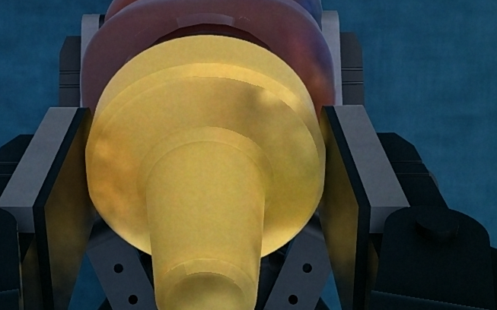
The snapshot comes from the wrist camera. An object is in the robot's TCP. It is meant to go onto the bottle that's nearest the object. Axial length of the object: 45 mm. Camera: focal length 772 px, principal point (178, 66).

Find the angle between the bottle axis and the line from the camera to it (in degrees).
17°
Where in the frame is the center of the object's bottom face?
(205, 135)
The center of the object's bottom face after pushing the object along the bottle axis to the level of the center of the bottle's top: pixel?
(205, 120)
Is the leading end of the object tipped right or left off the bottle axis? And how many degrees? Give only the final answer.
left, 1°
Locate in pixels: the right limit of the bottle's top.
(300, 124)
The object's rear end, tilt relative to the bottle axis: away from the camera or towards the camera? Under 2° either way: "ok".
away
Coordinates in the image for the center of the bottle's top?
(207, 121)
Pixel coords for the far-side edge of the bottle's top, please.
(205, 207)
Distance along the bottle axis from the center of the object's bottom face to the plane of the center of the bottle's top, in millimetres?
10 mm
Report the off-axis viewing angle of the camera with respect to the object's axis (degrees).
32°
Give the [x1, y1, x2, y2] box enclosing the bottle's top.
[116, 31, 299, 207]
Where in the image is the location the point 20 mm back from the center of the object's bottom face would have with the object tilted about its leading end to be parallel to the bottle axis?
(204, 174)
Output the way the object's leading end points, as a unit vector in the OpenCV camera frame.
[0.03, -0.46, 0.89]
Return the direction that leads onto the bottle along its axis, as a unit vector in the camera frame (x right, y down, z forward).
[0.04, -0.23, 0.97]
